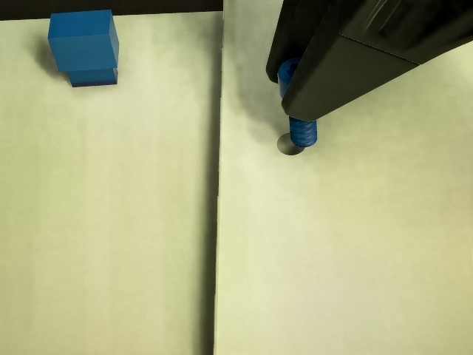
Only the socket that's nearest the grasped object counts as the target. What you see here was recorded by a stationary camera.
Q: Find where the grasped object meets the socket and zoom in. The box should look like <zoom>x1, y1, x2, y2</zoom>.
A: <zoom>240, 90, 350, 200</zoom>
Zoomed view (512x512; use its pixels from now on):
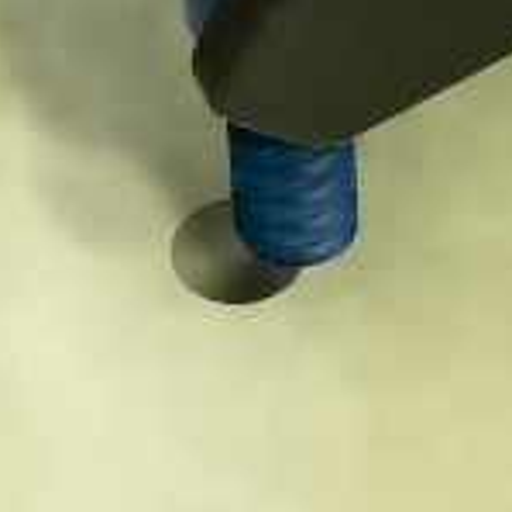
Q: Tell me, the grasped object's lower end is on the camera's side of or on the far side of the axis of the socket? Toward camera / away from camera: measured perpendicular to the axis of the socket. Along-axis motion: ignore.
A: Camera's side
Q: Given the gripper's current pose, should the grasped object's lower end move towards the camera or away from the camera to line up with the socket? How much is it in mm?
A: 0.8 mm away
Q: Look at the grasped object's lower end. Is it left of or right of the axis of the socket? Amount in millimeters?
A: 4.0 mm right
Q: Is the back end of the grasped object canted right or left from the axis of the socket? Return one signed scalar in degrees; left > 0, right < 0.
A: 2
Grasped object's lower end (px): (296, 225)
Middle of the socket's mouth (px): (237, 249)
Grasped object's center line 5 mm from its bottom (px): (293, 172)
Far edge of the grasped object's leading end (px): (295, 179)
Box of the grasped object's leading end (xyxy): [233, 179, 359, 271]
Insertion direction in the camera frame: [0.07, 0.59, 0.80]
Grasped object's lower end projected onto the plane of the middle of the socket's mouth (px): (296, 257)
